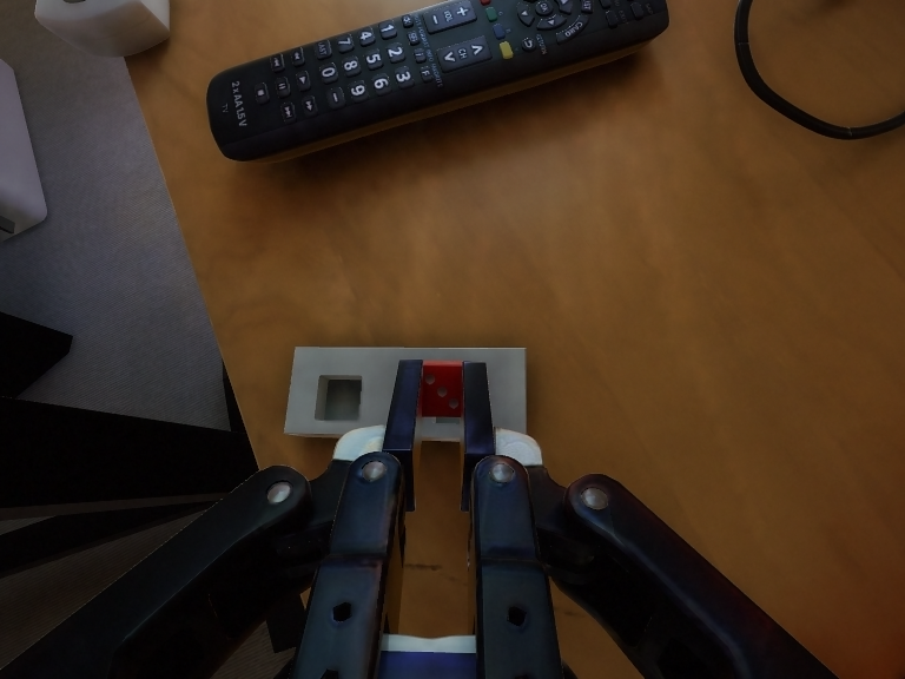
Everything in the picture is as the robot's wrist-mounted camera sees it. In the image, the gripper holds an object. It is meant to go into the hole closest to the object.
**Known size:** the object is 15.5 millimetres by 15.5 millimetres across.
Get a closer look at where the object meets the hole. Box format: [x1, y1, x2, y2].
[400, 350, 520, 470]
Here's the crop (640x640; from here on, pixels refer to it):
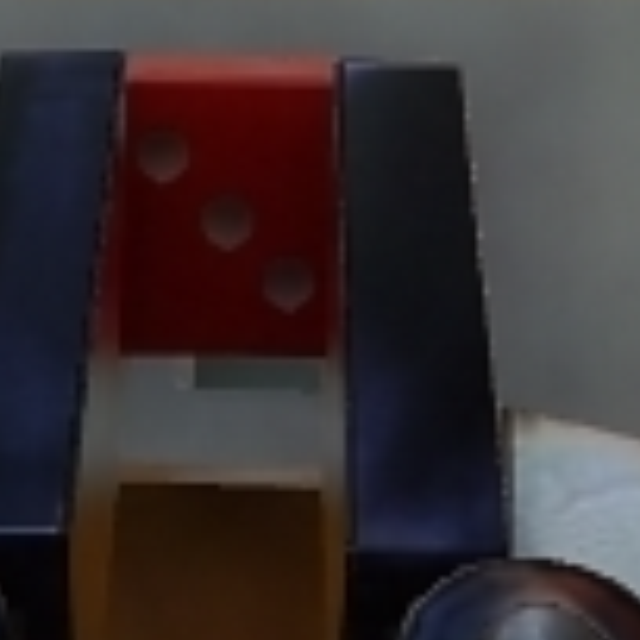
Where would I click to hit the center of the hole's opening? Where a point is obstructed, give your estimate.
[301, 264]
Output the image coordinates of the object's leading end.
[233, 183]
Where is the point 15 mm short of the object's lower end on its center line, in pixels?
[225, 216]
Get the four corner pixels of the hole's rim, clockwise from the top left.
[183, 139], [429, 142], [424, 395], [171, 388]
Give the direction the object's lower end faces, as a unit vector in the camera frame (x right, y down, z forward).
[0.01, -0.02, 1.00]
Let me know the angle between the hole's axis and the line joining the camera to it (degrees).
10°
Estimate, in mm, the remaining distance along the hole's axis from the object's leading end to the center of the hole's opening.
Hard to tell from nearly end-on: probably 11 to 29 mm. A side view would settle it.
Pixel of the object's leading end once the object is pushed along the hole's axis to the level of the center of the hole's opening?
[274, 234]
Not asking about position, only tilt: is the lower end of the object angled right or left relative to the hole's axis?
Left
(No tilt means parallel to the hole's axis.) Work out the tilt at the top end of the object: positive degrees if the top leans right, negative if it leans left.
+6°
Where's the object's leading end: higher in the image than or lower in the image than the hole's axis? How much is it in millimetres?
Higher, 2.1 mm
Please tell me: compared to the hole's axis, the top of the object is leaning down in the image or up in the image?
Down
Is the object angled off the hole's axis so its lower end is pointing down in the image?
No
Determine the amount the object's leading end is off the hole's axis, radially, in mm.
2.8 mm
